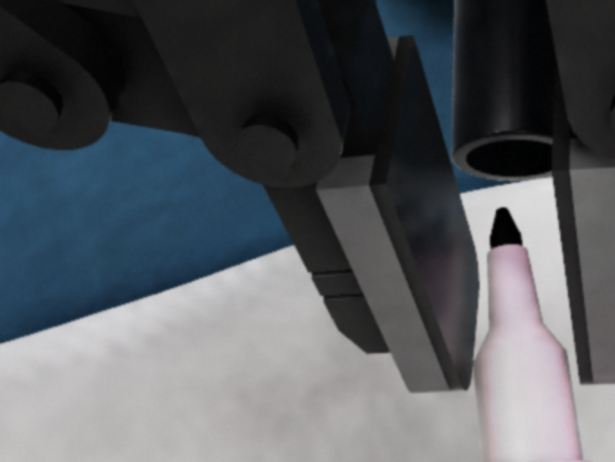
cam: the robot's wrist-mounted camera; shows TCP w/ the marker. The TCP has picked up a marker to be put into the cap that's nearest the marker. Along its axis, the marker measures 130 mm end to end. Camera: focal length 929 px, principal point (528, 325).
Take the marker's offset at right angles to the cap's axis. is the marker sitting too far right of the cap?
no

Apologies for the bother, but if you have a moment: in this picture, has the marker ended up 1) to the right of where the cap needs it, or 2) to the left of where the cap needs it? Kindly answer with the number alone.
2

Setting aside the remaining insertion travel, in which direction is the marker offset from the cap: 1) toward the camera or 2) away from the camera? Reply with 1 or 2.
2

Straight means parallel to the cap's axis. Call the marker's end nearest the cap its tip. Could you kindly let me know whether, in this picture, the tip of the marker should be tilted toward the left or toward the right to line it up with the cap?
The tip should be tilted toward the right.

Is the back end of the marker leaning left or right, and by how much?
Right, 6°

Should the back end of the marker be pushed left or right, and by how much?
Left, 6°

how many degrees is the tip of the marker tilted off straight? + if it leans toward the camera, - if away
-7°

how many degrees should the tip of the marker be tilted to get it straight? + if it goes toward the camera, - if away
+7°
